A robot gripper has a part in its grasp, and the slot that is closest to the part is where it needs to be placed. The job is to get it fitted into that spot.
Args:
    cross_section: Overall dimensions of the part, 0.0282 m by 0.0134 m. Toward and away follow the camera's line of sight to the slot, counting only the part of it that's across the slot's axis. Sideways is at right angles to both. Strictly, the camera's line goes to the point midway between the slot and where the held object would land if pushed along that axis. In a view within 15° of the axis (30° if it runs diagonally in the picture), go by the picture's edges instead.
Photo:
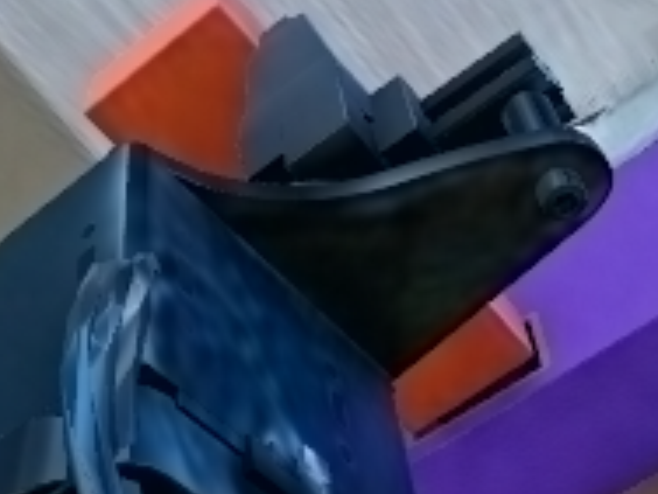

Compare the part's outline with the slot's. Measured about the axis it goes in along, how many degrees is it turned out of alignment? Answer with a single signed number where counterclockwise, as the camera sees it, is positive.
+3 degrees
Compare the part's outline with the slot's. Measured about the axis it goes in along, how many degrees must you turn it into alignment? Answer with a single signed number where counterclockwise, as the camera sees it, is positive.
-3 degrees
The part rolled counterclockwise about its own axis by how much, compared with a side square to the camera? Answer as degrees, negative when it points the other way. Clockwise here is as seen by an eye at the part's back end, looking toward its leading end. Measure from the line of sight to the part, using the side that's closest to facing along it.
-18
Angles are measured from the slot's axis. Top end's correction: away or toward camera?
toward
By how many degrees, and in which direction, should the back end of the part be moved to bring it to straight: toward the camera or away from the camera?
3°, toward the camera
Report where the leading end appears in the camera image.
(466, 375)
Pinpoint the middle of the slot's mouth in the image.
(472, 379)
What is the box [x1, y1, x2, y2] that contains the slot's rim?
[407, 318, 542, 442]
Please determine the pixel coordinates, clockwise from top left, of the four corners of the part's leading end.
(403, 392), (521, 314), (535, 356), (411, 436)
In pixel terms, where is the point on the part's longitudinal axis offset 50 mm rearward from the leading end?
(298, 198)
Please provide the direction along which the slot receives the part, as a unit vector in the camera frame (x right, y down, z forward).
[0.60, 0.62, 0.51]
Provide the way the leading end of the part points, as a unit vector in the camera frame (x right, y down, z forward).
[0.61, 0.64, 0.47]
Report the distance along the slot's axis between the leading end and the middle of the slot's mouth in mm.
1.8 mm
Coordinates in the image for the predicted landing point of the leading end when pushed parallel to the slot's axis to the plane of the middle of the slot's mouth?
(472, 380)
